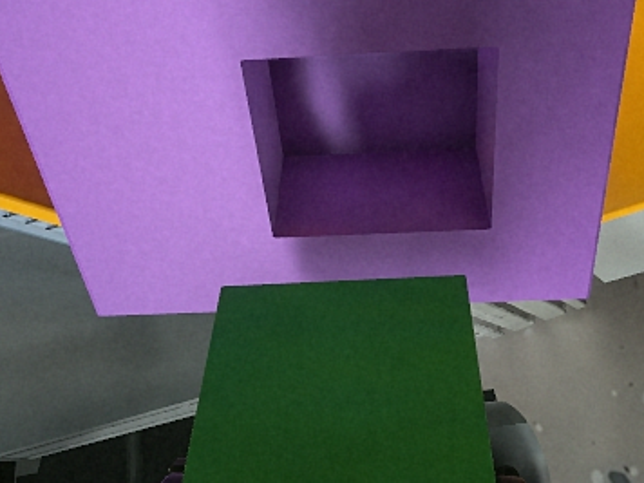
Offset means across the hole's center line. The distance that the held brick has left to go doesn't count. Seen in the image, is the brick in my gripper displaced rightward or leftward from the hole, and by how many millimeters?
Leftward, 3.3 mm
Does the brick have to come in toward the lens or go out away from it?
in
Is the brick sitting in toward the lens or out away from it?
out
